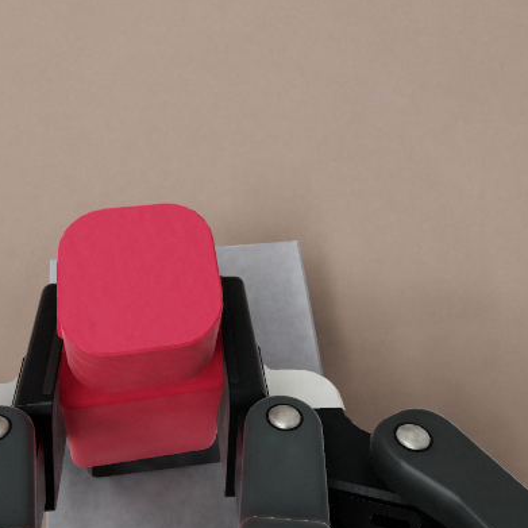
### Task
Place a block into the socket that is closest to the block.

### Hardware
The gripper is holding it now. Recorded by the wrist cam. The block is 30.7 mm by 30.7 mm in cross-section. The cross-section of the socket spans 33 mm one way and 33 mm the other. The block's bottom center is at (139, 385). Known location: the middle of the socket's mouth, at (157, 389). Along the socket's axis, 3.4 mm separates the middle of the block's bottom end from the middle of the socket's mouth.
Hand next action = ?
Tilt the block's top 6° down in the image, pivoting on its bottom. Move the block 4.1 mm right. Then push it straight in.
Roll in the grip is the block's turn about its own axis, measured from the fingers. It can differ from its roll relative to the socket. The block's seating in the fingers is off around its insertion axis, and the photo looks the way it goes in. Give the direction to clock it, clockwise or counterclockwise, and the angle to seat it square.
clockwise, 6°
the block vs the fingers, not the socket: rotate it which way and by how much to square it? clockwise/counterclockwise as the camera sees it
clockwise, 6°
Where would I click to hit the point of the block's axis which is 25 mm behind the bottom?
(139, 342)
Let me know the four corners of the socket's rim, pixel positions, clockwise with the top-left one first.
(83, 324), (221, 311), (238, 460), (84, 479)
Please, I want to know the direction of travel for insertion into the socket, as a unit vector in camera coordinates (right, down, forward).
[-0.11, 0.56, 0.82]
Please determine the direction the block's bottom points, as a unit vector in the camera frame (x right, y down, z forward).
[-0.10, 0.64, 0.76]
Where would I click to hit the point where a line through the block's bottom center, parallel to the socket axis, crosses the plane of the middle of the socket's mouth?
(139, 388)
